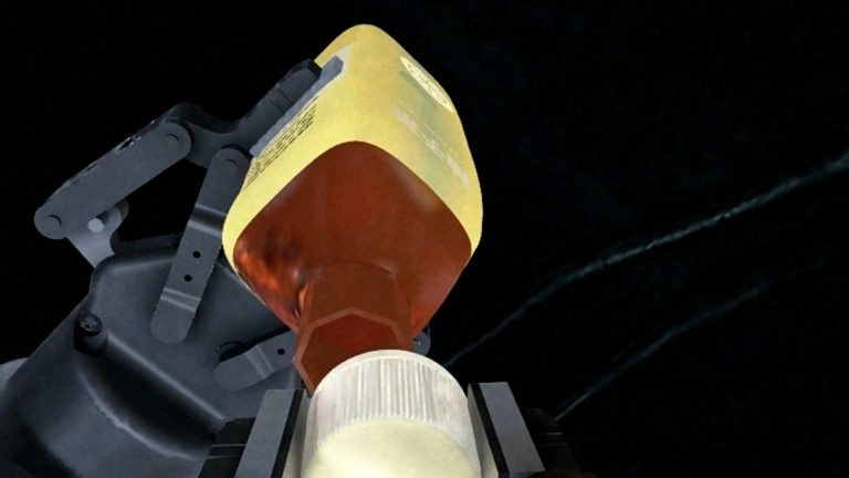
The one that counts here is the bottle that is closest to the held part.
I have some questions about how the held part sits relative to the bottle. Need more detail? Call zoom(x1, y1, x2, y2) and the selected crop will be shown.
zoom(290, 148, 620, 478)
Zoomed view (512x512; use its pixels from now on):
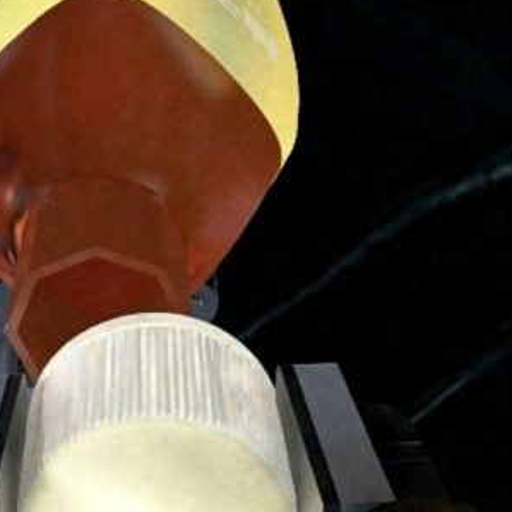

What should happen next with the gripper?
Swing the held part's rear end 7 degrees farther from the camera, pivoting on its leading end. Shift the held part 7.2 mm left and 3.3 mm closer to the camera. Then guide it straight on.

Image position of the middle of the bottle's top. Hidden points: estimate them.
[99, 329]

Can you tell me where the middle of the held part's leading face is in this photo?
[156, 426]

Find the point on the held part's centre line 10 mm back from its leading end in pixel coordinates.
[157, 469]

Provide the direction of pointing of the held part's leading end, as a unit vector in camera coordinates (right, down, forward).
[-0.05, -0.28, 0.96]

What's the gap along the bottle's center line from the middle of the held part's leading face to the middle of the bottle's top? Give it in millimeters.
17.0 mm

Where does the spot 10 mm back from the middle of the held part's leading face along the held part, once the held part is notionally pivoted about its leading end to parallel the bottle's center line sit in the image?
[158, 478]

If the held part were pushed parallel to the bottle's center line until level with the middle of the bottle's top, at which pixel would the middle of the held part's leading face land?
[153, 350]

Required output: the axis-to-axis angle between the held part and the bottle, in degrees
7
